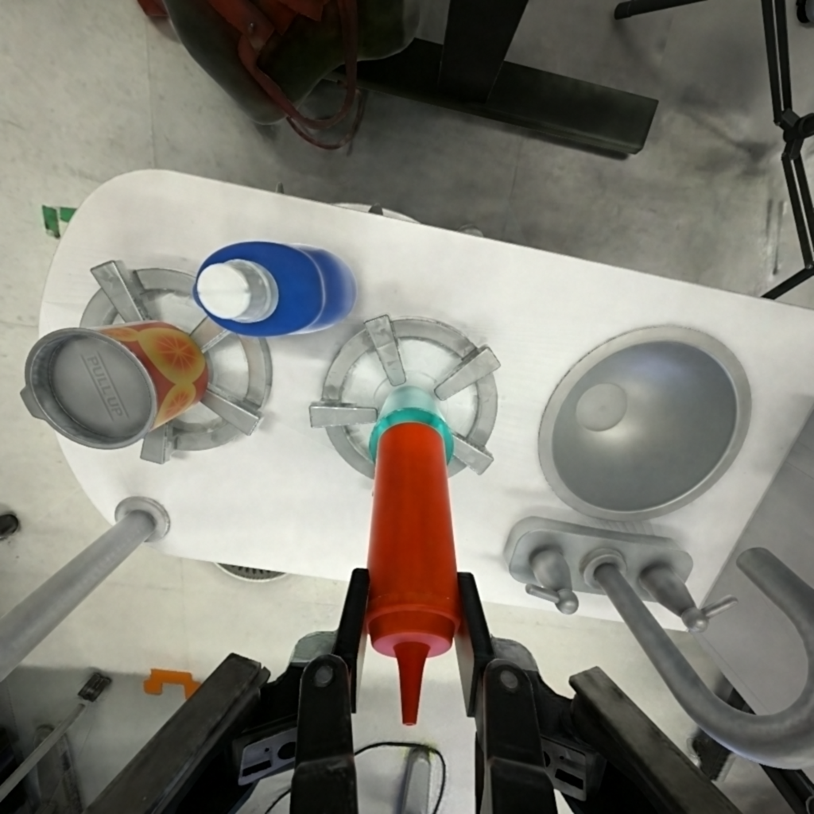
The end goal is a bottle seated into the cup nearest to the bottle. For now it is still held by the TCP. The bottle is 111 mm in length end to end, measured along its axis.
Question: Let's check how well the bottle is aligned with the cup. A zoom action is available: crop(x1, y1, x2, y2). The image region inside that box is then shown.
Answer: crop(200, 220, 670, 690)
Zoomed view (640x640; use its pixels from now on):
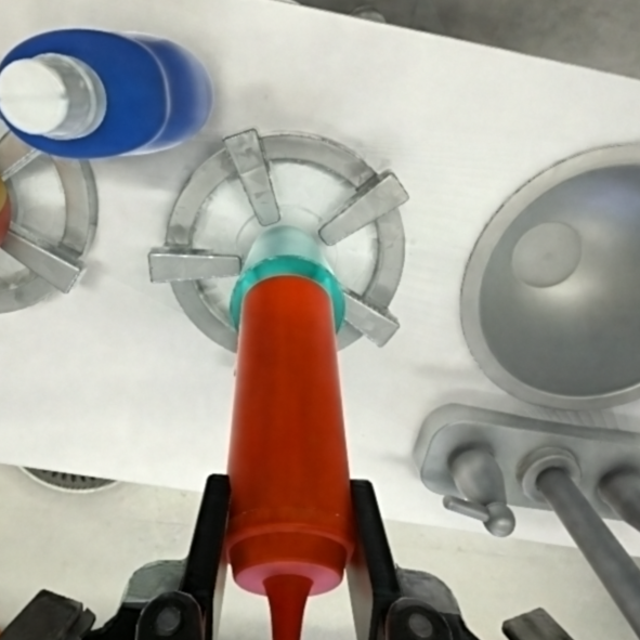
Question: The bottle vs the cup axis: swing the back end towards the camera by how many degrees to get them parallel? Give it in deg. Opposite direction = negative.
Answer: 22
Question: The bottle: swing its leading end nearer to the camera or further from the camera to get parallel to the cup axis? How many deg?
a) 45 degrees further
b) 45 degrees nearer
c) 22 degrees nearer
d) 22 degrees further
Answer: d
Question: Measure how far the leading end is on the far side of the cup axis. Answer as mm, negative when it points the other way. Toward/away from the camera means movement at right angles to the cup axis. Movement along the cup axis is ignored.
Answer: -6.7
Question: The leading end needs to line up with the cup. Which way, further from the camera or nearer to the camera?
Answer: Further
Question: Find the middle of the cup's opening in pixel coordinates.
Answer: (287, 309)
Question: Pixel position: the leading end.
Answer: (287, 307)
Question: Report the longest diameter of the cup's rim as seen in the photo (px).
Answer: 111 px
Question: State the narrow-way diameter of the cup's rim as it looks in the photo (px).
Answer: 101 px
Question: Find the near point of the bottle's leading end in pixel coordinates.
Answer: (284, 274)
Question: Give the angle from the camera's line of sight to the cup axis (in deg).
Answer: 24 degrees
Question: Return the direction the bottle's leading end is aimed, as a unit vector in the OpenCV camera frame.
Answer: [0.00, -0.64, 0.76]
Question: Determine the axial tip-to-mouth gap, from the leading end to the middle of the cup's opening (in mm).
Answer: 12.5 mm
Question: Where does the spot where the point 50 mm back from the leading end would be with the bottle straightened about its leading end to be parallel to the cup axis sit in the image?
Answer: (290, 379)
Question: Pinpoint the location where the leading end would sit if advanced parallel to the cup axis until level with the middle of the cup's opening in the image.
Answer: (286, 294)
